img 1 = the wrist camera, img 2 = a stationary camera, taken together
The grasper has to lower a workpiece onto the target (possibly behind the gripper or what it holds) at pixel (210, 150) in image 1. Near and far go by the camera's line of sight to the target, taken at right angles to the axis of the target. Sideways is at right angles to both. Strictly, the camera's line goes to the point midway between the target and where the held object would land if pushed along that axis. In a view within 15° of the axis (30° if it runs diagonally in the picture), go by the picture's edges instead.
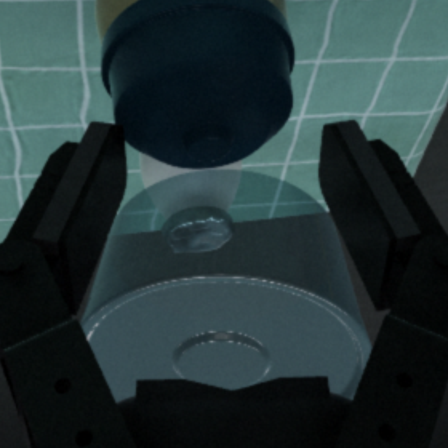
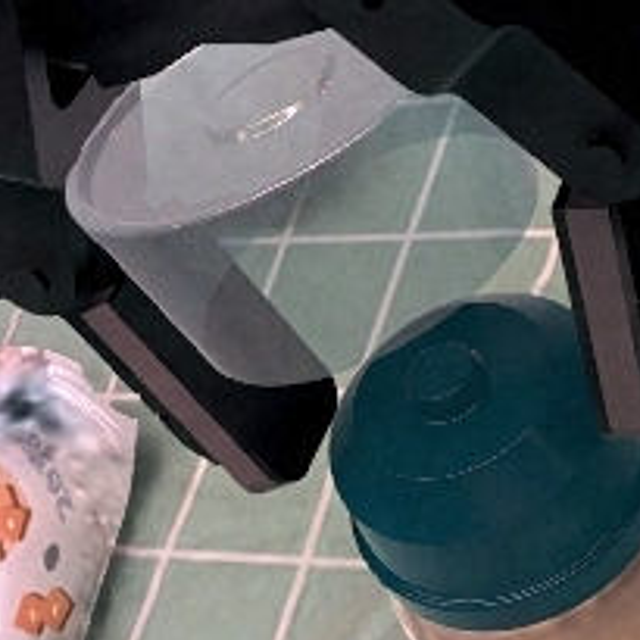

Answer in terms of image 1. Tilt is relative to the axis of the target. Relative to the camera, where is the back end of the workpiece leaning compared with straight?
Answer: Toward the camera
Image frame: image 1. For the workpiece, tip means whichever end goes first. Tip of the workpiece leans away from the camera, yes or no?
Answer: Yes
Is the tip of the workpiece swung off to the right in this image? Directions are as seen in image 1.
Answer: Yes.
